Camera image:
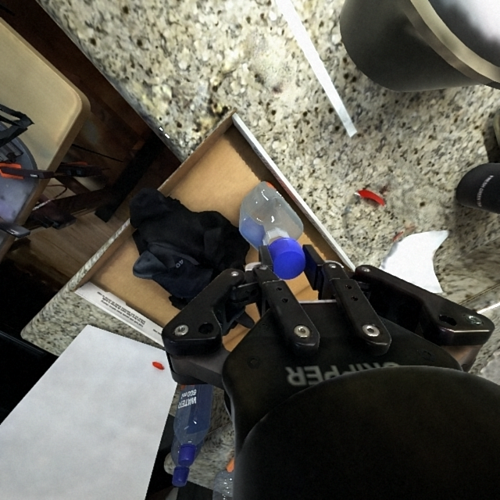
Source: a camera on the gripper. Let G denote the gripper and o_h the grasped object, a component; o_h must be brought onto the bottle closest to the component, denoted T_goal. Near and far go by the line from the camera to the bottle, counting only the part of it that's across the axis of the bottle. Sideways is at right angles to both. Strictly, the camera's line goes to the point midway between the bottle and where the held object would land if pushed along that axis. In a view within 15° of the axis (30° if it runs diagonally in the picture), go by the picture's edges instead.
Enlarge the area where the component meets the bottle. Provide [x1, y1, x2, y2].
[230, 210, 330, 310]
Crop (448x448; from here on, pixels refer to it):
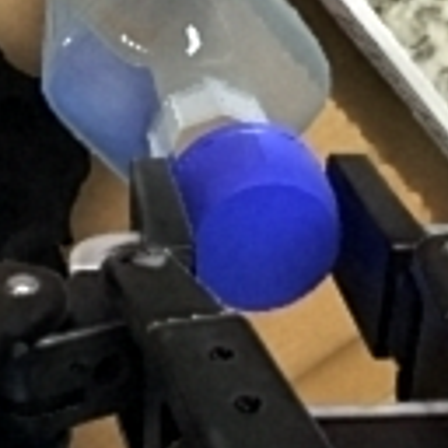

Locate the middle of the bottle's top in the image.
(219, 166)

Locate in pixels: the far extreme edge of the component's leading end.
(267, 262)

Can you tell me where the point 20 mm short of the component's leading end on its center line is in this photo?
(263, 245)

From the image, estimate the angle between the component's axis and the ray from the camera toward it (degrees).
27°

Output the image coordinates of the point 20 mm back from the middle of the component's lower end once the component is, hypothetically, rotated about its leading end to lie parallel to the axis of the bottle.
(262, 247)

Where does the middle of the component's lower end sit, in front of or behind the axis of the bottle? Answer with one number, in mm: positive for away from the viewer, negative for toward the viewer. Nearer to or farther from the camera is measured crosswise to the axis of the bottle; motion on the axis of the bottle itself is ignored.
2.5

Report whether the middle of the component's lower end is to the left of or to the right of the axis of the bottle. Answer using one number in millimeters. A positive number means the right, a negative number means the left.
1.9

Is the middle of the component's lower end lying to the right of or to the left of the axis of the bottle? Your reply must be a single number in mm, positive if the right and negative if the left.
1.9

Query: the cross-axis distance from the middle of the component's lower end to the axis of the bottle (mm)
3.1 mm
